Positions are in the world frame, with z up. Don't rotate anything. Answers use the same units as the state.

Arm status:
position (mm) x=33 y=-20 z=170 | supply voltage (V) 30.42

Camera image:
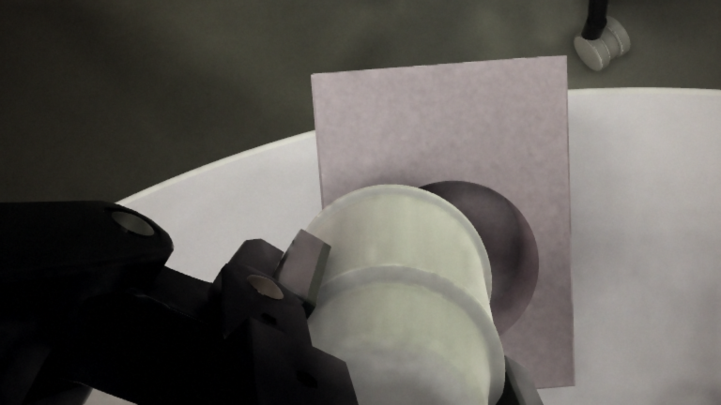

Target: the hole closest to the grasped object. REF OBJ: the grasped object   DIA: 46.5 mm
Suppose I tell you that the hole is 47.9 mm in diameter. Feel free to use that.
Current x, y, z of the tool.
x=33 y=-20 z=170
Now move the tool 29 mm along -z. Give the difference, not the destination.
x=0 y=0 z=-29
